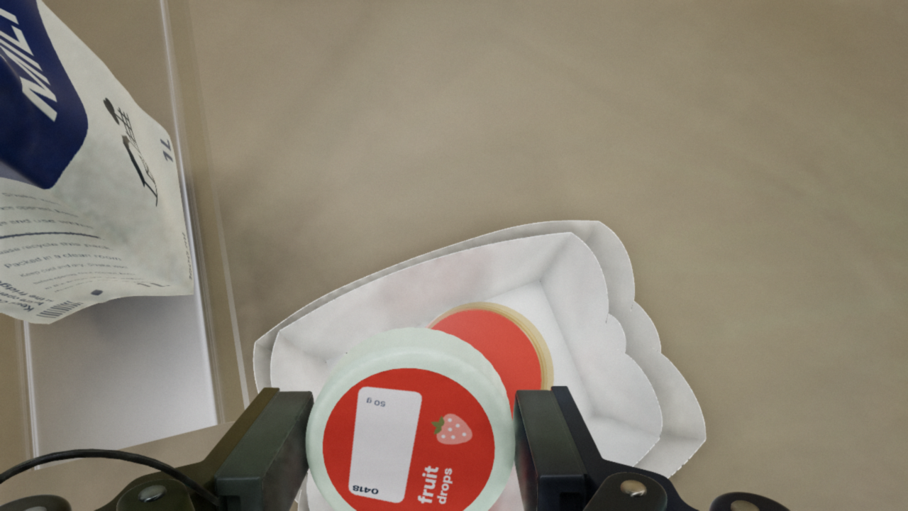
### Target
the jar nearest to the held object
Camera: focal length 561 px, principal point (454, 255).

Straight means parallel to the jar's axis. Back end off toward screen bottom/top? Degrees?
Toward screen bottom, 25°
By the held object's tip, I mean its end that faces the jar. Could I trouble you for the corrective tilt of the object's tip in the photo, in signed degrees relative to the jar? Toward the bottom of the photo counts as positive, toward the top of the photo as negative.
+25°
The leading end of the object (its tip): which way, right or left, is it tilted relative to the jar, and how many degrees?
Right, 5°
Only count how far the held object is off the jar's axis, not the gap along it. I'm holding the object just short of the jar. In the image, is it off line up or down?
down
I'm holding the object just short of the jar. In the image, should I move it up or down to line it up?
up
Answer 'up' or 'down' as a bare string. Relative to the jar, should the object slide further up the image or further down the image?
up
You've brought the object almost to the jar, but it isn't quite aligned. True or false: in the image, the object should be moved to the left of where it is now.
False
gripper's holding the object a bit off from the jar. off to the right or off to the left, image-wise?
to the left
